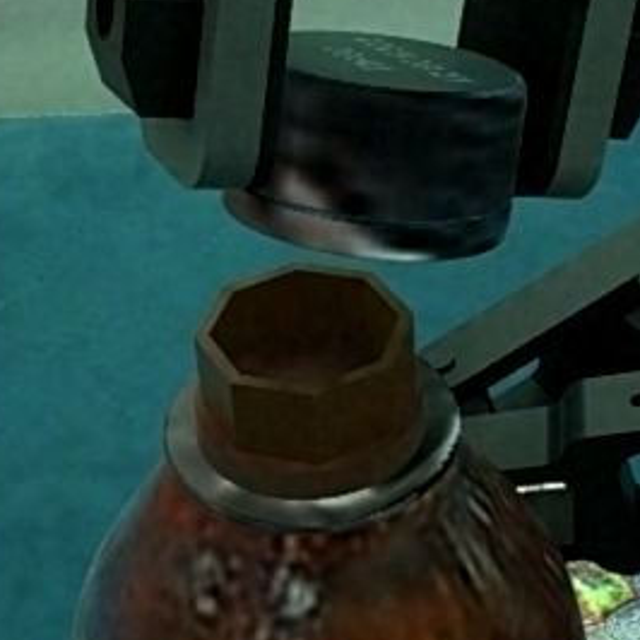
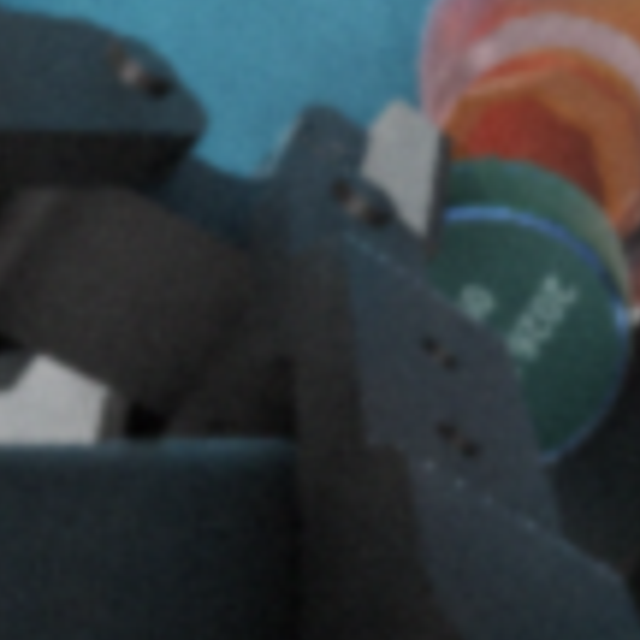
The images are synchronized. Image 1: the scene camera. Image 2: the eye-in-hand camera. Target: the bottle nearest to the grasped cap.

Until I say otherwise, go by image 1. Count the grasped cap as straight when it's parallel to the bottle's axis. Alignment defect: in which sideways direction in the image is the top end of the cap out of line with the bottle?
Right

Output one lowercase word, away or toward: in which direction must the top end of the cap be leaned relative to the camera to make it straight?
toward

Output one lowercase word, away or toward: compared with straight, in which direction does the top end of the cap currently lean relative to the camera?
away

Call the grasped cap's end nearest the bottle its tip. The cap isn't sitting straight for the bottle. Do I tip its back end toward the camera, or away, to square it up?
Toward

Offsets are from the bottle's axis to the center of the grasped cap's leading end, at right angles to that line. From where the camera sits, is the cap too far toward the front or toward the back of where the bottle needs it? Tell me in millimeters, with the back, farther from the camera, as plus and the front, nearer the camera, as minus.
-2.0 mm

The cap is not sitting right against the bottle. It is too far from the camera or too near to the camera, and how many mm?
Too near to the camera, by 2.0 mm.

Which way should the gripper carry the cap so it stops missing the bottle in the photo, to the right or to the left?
It should carry it to the left.

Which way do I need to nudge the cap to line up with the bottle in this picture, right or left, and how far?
Left, 6.8 mm
